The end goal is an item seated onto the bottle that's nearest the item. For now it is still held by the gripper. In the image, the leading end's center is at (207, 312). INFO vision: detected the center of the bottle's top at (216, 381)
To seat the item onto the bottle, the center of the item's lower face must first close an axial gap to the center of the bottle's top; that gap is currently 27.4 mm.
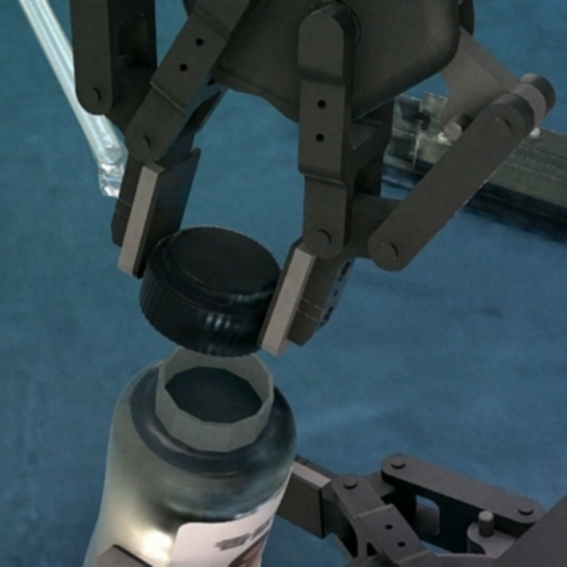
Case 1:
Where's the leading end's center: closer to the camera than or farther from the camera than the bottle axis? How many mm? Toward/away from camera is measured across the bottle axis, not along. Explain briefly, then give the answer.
Leading end at (207, 312), bottle at (216, 381)
Gap along the axis ≈ 27.4 mm
Pushed straight on, it lands at (194, 373)
Its miss has a component of 2.9 px farther from the camera
Scale that way ≈ 2.47 px/mm
Offset = 2.9 / 2.47 = 1.2 mm
Answer: 1.2 mm farther
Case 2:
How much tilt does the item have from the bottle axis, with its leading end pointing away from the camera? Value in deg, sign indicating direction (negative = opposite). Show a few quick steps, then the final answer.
Leading end at (207, 312)
20 mm back along its center line: (224, 257)
If it were straight, that would be at (217, 264)
The difference has a component of 9.5 px farther from the camera
At about 2.46 px/mm, that's 9.5 / 2.46 = 3.9 mm
Its upper end leans asin(3.9 / 20) = 11° that way, so its leading end points closer to the camera
Answer: -11
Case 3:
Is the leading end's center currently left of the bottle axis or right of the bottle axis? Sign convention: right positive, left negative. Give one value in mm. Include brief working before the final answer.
Leading end at (207, 312), bottle at (216, 381)
Gap along the axis ≈ 27.4 mm
Pushed straight on, it lands at (194, 373)
Its miss has a component of 23.5 px left
Scale that way ≈ 3.28 px/mm
Offset = 23.5 / 3.28 = 7.2 mm
Answer: -7.2
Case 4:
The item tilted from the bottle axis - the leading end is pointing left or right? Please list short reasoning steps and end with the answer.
Leading end at (207, 312)
20 mm back along its center line: (224, 257)
If it were straight, that would be at (217, 264)
The difference has a component of 5.2 px right
At about 3.53 px/mm, that's 5.2 / 3.53 = 1.5 mm
Its upper end leans asin(1.5 / 20) = 4° that way, so its leading end points left
Answer: left
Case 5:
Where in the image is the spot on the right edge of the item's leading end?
(275, 332)
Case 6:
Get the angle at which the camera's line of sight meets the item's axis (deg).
55
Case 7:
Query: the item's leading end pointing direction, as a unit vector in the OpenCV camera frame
[-0.27, 0.79, 0.55]
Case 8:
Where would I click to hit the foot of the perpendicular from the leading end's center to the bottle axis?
(230, 320)
